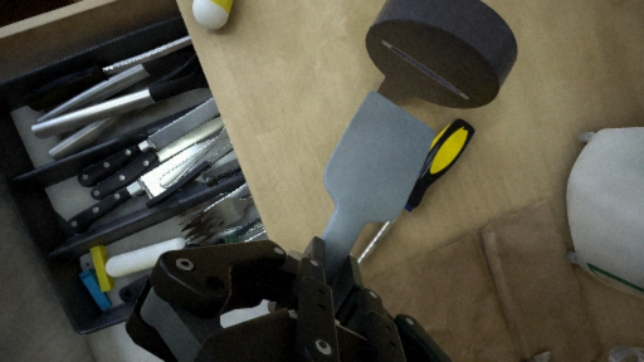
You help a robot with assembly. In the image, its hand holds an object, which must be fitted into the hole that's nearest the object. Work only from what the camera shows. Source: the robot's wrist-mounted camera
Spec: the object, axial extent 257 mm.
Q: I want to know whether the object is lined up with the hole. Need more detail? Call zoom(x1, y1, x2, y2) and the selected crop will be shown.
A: zoom(220, 32, 550, 362)
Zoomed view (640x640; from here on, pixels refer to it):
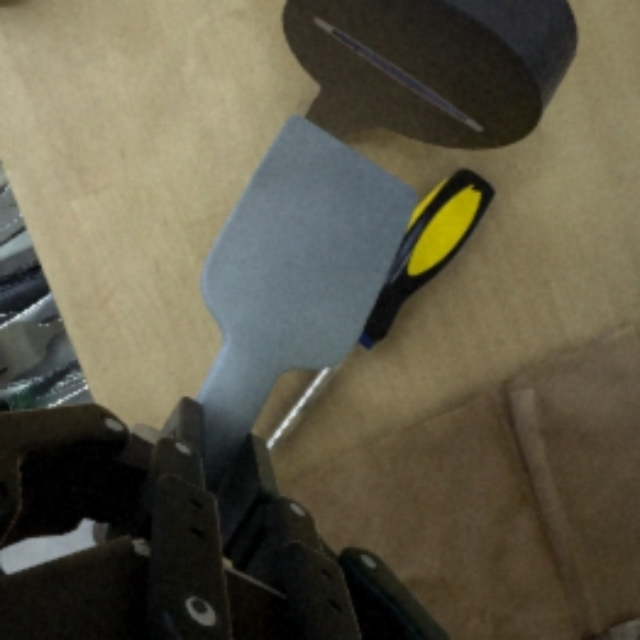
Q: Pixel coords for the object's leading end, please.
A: x=357, y=152
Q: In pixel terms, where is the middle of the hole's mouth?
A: x=400, y=75
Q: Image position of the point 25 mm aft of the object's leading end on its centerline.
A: x=327, y=212
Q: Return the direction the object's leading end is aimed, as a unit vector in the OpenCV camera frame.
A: [0.46, -0.86, 0.22]
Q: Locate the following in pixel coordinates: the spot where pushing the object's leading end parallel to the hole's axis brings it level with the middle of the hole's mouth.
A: x=401, y=75
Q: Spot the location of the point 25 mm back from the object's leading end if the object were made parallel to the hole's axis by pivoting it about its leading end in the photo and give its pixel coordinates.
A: x=322, y=214
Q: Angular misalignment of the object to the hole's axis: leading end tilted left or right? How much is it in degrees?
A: 3 deg left
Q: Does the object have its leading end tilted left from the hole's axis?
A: Yes
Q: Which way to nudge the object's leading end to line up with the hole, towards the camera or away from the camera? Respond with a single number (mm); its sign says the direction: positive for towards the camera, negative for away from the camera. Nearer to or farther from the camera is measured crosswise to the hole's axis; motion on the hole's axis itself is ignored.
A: -0.4
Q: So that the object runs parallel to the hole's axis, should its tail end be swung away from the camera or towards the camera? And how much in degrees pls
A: 11 deg away
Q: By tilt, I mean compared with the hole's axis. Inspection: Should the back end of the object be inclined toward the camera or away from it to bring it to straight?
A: The back end should be inclined 11° away from the camera.
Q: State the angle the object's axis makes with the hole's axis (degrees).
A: 11
